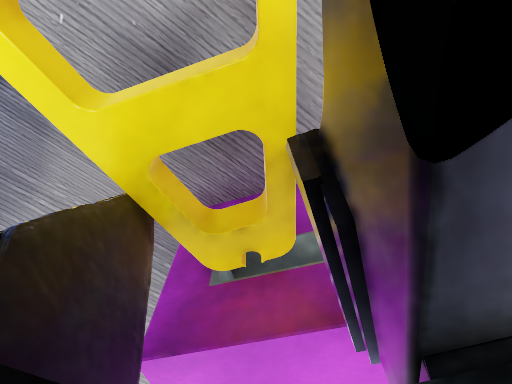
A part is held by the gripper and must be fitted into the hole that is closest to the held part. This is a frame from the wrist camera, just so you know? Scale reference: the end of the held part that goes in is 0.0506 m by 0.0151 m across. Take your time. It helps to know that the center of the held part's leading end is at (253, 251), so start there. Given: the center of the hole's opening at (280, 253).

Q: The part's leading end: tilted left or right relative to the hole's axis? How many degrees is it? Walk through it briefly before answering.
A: Leading end at (253, 251)
50 mm back along its center line: (202, 139)
If it were straight, that would be at (205, 133)
The difference has a component of 5.0 px left
At about 3.16 px/mm, that's 5.0 / 3.16 = 1.6 mm
Its rear end leans asin(1.6 / 50) = 2° that way, so its leading end points right
=> 2 degrees right
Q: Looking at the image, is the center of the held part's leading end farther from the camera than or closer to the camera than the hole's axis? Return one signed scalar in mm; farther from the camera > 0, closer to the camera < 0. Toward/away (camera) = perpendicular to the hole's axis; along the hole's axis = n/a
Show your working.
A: Leading end at (253, 251), hole at (280, 253)
Gap along the axis ≈ 11.9 mm
Pushed straight in, it lands at (262, 273)
Its miss has a component of 12.1 px closer to the camera
Scale that way ≈ 1.56 px/mm
Offset = 12.1 / 1.56 = 7.8 mm
=> -7.8
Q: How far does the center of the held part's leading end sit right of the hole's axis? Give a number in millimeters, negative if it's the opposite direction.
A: -9.6
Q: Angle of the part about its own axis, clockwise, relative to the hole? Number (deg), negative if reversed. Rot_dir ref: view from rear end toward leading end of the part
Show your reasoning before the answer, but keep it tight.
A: Across its leading end, its midline runs from (221, 260) to (286, 242)
Matched to the hole, that would run from (222, 258) to (286, 243)
So it's rolled about 3° counterclockwise
=> -3
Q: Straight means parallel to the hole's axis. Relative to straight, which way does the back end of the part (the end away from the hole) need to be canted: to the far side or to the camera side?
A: Far side
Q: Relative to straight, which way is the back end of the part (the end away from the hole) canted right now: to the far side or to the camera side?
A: Camera side
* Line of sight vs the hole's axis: 52 degrees
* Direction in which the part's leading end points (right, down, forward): [0.32, 0.79, 0.53]
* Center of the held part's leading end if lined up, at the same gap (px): (272, 231)
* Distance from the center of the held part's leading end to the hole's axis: 12.3 mm
